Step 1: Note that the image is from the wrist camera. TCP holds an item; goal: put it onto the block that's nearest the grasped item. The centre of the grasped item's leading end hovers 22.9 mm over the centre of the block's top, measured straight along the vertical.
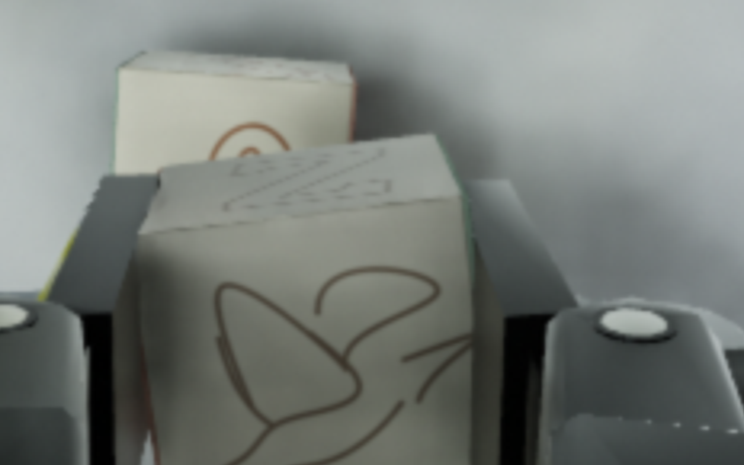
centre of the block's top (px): (228, 191)
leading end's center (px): (315, 280)
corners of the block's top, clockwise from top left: (114, 65), (359, 82), (342, 315), (101, 297)
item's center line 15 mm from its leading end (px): (314, 324)
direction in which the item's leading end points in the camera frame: [0.04, -0.14, 0.99]
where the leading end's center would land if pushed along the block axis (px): (314, 236)
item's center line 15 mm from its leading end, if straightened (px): (315, 317)

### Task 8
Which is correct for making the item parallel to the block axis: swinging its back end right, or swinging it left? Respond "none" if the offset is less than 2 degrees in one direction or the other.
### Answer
none

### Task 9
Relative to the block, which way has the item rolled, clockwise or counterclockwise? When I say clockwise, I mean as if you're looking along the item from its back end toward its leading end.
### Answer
counterclockwise

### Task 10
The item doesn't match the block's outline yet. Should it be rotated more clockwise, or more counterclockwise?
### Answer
It should be rotated more clockwise.

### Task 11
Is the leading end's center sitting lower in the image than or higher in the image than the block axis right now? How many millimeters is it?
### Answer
5.7 mm lower

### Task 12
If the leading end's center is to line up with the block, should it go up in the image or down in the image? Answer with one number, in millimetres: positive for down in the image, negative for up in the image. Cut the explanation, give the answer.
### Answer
-5.7

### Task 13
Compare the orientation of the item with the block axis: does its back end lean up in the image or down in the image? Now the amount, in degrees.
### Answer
3 degrees down

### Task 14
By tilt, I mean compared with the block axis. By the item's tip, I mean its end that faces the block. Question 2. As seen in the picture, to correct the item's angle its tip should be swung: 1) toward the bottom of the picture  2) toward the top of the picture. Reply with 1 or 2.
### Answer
1

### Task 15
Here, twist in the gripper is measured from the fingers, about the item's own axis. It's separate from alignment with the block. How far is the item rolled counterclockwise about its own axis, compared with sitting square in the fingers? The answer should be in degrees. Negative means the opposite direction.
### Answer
8

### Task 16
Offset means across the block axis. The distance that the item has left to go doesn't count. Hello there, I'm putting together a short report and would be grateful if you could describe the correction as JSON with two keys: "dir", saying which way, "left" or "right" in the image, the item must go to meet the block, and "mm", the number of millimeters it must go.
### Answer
{"dir": "left", "mm": 10.9}
